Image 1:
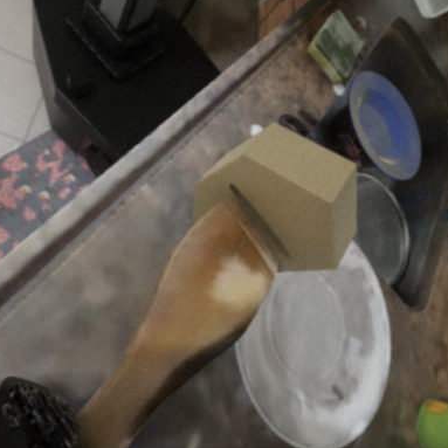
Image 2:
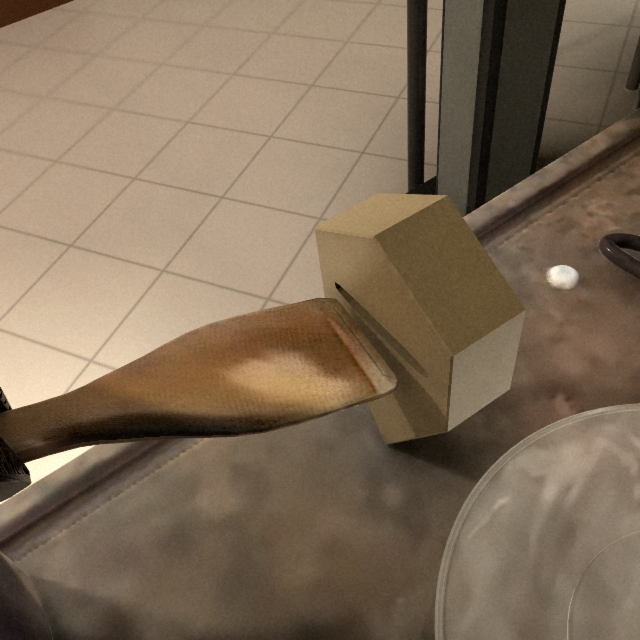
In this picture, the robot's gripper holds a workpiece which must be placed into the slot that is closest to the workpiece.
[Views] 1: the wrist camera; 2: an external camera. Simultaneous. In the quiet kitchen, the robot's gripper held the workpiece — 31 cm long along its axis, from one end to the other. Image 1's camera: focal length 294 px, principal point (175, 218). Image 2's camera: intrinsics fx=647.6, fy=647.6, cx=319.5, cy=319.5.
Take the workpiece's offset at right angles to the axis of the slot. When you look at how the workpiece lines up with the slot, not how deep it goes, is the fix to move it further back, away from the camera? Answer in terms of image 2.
No
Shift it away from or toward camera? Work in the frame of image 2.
Toward
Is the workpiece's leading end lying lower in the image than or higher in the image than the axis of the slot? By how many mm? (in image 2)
lower, 1.4 mm
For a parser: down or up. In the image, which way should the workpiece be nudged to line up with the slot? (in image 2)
up
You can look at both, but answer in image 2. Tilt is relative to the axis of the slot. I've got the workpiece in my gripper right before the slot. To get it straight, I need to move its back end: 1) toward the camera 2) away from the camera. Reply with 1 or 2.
2
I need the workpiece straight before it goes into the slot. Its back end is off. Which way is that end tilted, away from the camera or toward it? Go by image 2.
Toward the camera.
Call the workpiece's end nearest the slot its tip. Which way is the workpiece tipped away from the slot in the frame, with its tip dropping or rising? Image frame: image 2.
dropping
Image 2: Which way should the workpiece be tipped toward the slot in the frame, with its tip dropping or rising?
rising
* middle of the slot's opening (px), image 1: (260, 222)
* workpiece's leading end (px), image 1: (253, 230)
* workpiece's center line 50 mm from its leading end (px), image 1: (218, 278)
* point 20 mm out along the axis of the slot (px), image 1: (244, 243)
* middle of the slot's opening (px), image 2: (378, 327)
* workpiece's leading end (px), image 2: (365, 338)
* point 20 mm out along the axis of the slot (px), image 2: (339, 351)
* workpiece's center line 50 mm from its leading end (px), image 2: (256, 369)
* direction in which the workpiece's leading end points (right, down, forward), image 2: [0.88, -0.23, 0.42]
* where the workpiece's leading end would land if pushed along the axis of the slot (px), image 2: (379, 330)
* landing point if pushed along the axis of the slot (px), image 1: (259, 223)
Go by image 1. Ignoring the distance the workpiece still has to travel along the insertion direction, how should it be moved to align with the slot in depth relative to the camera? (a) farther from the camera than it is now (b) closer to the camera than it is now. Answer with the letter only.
b
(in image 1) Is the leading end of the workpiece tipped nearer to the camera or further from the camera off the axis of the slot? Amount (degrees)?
further, 16°
